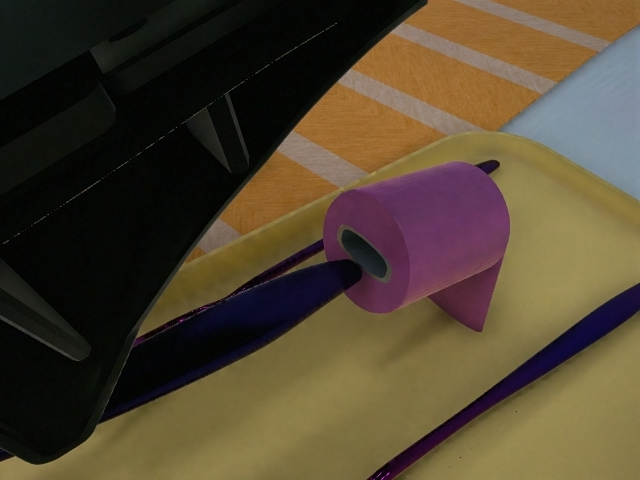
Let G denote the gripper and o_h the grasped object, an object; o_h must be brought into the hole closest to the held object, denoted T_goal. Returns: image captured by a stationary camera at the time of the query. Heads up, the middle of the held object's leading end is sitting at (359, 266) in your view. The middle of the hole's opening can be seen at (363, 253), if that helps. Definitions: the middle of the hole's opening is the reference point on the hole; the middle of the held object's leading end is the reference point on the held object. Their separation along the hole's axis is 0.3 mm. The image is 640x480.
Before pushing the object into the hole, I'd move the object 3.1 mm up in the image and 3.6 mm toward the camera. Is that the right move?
No. Tilt the object's rear end 5° up in the image and 8° toward the camera, pivoting on its leading end. Then make that move, and guide it straight in.
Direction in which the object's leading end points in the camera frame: [0.81, -0.36, 0.46]
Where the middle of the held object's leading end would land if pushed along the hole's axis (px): (359, 266)
